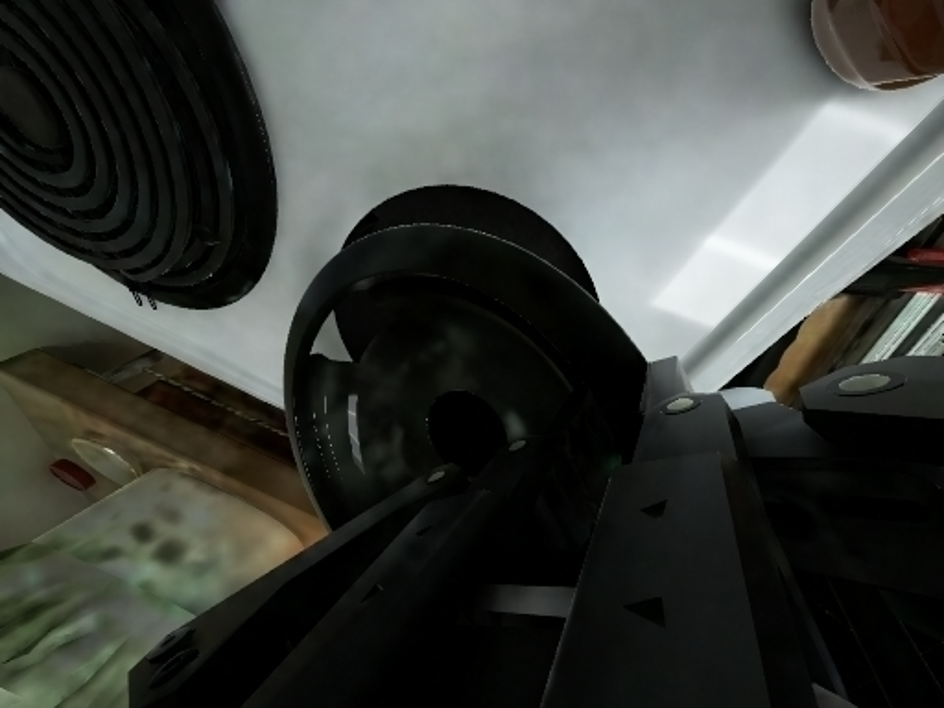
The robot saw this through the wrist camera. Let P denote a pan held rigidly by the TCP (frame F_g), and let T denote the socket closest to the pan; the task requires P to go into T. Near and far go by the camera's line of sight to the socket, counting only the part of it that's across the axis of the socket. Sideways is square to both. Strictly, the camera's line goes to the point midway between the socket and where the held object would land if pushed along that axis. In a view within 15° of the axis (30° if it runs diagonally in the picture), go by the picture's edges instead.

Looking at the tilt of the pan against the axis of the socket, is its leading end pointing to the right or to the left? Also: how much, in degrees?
21° right
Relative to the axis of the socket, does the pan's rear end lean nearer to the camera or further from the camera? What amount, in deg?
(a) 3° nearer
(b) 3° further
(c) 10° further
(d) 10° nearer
d
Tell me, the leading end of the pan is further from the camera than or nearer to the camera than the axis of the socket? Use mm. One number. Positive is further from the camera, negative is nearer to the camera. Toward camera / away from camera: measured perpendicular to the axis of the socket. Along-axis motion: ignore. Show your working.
Leading end at (466, 433), socket at (457, 335)
Gap along the axis ≈ 64.8 mm
Pushed straight in, it lands at (493, 363)
Its miss has a component of 8.6 px further from the camera
Scale that way ≈ 1.23 px/mm
Offset = 8.6 / 1.23 = 7.0 mm
Final answer: 7.0
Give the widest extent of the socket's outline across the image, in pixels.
279
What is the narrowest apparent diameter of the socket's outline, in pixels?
235
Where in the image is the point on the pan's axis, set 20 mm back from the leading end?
(444, 451)
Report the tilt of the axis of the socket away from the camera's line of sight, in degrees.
35
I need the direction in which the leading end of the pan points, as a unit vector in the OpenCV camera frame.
[0.51, -0.22, 0.83]
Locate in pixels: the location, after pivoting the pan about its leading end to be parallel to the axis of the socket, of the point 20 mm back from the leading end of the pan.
(454, 465)
